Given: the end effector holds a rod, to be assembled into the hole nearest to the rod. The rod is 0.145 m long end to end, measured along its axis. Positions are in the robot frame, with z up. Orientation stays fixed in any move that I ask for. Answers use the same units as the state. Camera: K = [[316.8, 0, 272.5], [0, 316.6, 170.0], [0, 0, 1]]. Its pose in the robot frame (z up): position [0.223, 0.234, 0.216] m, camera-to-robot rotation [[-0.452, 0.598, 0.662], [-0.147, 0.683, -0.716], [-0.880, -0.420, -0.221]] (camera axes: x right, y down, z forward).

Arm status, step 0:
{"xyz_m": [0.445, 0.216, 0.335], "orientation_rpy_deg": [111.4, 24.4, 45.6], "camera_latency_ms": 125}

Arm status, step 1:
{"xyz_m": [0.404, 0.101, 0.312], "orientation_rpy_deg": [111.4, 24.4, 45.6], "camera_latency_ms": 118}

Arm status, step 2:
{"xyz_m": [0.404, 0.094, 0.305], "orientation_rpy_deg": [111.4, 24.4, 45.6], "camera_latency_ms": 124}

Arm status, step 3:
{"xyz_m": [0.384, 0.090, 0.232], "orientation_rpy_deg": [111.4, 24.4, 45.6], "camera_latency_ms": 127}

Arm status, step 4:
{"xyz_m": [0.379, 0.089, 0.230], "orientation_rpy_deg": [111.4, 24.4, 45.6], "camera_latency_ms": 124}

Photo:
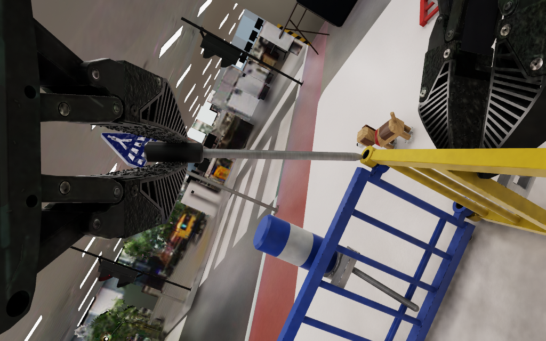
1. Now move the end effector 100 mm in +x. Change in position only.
[0.100, 0.000, 0.000]

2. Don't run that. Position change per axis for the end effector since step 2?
[-0.025, -0.005, -0.075]

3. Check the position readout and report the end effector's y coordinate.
0.089
